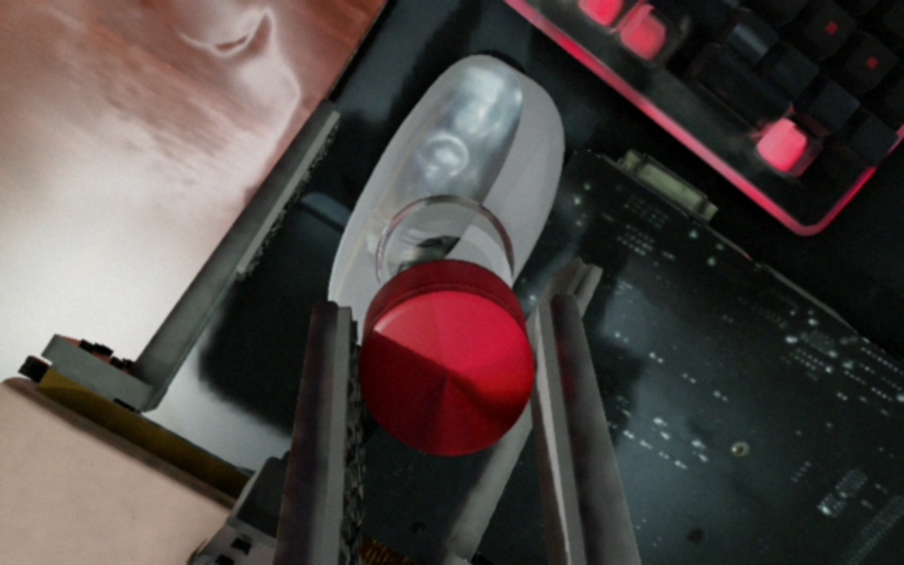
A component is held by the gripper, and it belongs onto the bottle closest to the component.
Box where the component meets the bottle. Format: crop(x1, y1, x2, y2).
crop(220, 170, 560, 510)
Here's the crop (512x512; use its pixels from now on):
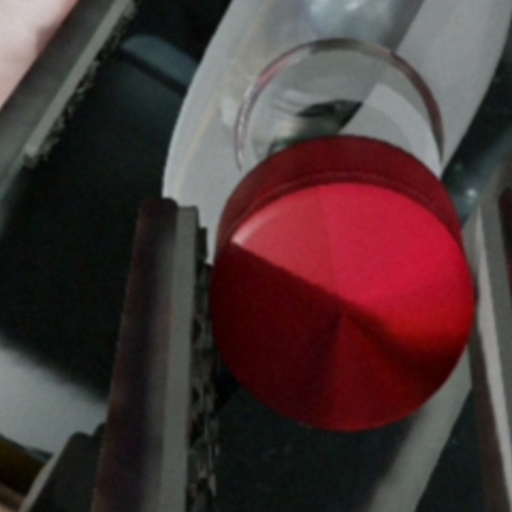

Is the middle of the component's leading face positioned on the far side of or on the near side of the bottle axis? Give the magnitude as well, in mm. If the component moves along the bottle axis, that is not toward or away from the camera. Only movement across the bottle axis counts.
8 mm to the far side

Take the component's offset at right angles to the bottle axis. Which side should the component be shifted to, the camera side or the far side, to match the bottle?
The camera side, 8 mm.

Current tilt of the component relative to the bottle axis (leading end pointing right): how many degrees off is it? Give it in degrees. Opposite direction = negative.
0

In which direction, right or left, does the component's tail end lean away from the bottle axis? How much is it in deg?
0°

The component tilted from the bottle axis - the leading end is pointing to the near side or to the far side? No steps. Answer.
near side

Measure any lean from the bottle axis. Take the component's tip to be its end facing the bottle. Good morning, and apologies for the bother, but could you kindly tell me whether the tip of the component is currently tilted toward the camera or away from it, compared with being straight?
Toward

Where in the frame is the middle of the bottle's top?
[340, 174]

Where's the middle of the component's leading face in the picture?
[340, 254]

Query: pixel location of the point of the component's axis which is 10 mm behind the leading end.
[341, 284]

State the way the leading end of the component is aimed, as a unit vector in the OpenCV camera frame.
[-0.02, -0.30, 0.95]

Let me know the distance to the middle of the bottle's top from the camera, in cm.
17.5 cm

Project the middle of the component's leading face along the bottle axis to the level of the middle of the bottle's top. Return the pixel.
[339, 237]

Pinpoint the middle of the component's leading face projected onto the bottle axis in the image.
[341, 188]

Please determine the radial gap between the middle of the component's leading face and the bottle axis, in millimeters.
8
